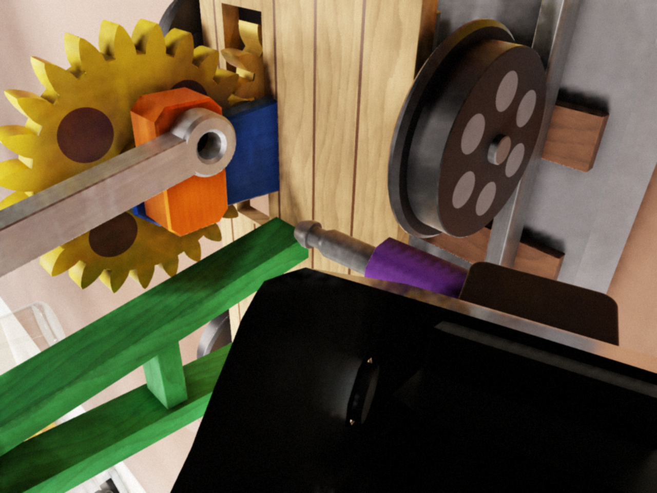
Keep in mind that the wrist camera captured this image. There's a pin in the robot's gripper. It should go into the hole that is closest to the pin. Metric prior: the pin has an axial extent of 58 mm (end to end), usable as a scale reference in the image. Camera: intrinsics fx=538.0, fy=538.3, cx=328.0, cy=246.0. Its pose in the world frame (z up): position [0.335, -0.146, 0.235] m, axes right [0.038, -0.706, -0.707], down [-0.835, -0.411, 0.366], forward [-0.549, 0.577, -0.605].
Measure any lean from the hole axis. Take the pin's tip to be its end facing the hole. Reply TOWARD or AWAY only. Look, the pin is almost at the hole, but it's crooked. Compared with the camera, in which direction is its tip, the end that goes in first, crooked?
TOWARD
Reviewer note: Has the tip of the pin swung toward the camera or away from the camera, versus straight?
The tip has swung 7° toward the camera.
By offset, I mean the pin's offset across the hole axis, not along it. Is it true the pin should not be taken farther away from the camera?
Yes
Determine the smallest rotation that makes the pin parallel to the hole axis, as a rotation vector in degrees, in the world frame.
[-8, 0, 2]
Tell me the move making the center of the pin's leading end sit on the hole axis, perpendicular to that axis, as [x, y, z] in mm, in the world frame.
[10.3, 0.2, 1.1]
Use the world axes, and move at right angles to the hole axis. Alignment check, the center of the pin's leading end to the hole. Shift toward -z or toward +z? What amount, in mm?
+z, 1 mm
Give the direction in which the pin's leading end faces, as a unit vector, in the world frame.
[0.01, 0.99, 0.15]
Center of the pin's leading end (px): (299, 229)
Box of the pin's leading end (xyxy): [291, 217, 307, 241]
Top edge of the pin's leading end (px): (304, 218)
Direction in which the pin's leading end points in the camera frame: [-0.80, -0.36, 0.47]
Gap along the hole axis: 28 mm
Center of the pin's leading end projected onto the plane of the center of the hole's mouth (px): (219, 186)
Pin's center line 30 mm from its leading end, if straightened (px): (415, 292)
